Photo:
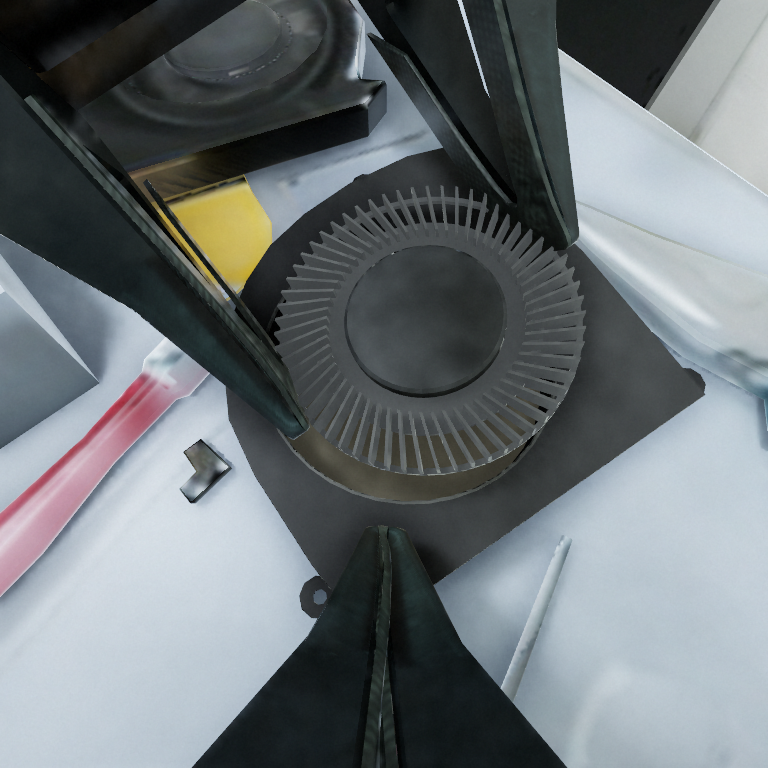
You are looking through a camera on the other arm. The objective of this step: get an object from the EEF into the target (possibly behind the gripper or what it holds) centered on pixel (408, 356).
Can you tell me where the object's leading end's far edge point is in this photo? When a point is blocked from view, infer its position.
[438, 199]
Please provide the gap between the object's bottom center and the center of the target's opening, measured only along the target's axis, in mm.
8.1
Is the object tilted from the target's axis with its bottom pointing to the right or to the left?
Right
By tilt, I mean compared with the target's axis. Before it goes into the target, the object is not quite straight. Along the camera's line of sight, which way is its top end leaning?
Toward the camera
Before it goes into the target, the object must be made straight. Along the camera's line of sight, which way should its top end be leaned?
Away from the camera
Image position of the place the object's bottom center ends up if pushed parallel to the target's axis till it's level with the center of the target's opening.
[423, 344]
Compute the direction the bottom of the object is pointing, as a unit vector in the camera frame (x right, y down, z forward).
[0.15, 0.32, 0.94]
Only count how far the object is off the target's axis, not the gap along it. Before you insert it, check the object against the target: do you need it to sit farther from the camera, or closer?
Closer
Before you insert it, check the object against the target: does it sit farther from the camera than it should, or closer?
Farther
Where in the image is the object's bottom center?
[425, 326]
